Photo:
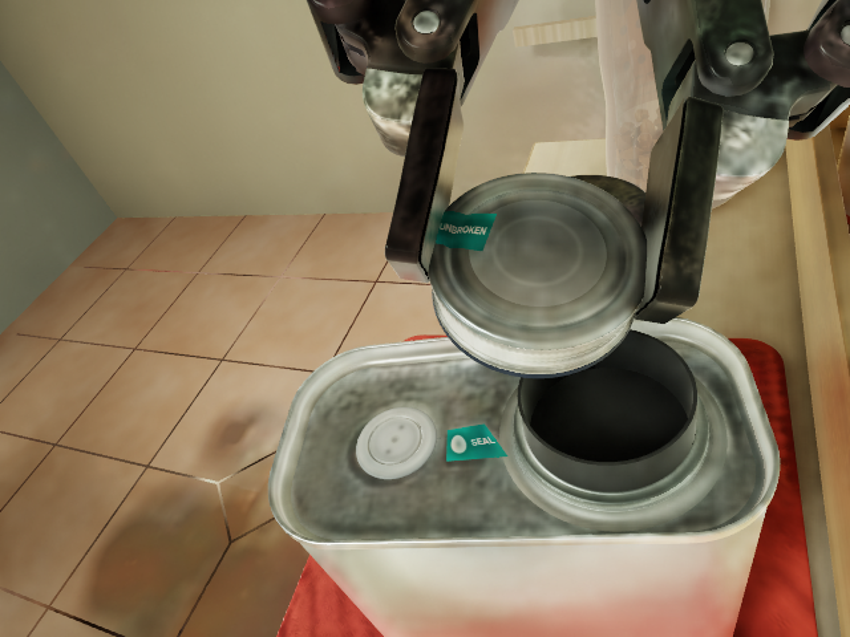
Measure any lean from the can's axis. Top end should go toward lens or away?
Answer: away
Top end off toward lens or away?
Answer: toward
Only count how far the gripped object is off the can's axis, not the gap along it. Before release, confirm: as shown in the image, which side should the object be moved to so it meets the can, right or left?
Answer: Right
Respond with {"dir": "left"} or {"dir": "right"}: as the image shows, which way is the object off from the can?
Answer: {"dir": "left"}
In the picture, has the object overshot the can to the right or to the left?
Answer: It has overshot to the left.
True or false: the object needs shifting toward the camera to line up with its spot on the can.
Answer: True
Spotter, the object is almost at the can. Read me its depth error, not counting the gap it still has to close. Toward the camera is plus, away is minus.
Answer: -11 mm
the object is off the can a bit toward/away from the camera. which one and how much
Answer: away, 11 mm
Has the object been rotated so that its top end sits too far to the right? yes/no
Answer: yes
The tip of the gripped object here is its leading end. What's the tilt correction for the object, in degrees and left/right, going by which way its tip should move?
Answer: 10° right
